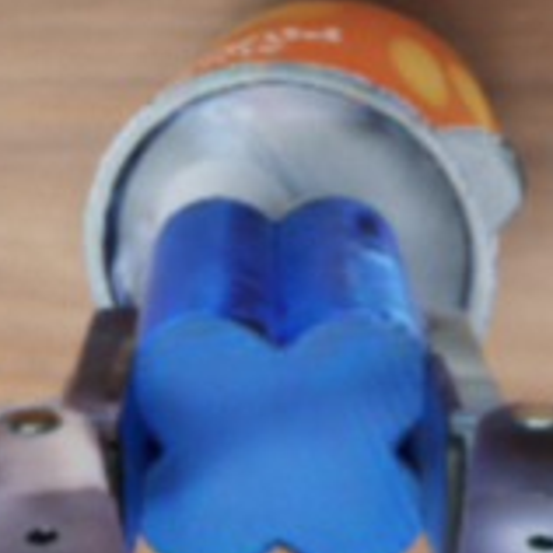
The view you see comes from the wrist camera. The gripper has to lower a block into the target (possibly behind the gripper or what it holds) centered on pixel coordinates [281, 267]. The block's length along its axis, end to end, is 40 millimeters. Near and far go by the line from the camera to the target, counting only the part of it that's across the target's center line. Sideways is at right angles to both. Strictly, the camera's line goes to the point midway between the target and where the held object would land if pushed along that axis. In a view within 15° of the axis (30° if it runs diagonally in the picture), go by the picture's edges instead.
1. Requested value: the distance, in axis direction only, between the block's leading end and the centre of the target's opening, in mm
5.5 mm
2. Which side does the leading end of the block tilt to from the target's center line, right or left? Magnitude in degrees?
Left, 11 deg
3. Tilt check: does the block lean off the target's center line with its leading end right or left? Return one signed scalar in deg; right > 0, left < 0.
-11
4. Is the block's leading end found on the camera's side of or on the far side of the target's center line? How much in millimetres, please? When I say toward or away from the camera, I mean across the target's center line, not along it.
Far side, 4.3 mm
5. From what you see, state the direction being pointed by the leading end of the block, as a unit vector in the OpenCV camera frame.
[0.02, -0.38, 0.92]
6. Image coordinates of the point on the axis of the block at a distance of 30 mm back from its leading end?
(278, 409)
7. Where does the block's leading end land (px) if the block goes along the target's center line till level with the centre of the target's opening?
(281, 295)
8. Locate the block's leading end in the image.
(274, 309)
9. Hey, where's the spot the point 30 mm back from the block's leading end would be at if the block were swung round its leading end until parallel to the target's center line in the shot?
(231, 404)
